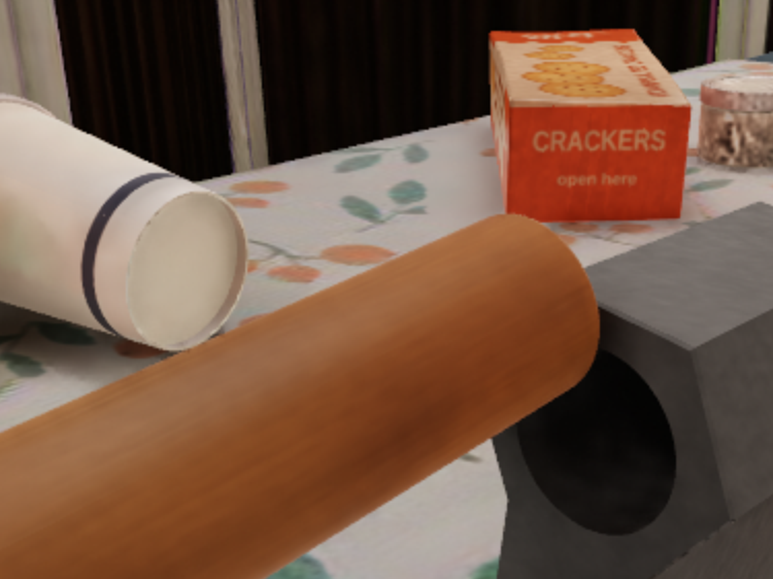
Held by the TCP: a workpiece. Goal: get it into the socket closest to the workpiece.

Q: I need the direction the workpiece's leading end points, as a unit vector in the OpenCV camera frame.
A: [0.68, -0.41, 0.61]
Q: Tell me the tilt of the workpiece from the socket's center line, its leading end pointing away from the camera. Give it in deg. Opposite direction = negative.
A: -2
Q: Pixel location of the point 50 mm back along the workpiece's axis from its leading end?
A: [238, 458]
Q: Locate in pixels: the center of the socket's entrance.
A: [591, 441]
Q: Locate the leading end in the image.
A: [528, 303]
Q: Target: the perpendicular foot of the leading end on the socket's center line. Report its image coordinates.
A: [584, 445]
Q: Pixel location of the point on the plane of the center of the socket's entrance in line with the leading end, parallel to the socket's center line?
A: [536, 300]
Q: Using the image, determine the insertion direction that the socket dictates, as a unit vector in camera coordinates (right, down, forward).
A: [0.70, -0.32, 0.64]
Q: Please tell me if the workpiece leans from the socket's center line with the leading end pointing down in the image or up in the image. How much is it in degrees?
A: Up, 5°
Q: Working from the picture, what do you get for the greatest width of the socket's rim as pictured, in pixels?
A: 201 px
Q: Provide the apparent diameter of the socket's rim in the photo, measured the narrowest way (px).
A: 147 px
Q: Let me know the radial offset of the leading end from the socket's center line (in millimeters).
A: 20.9 mm
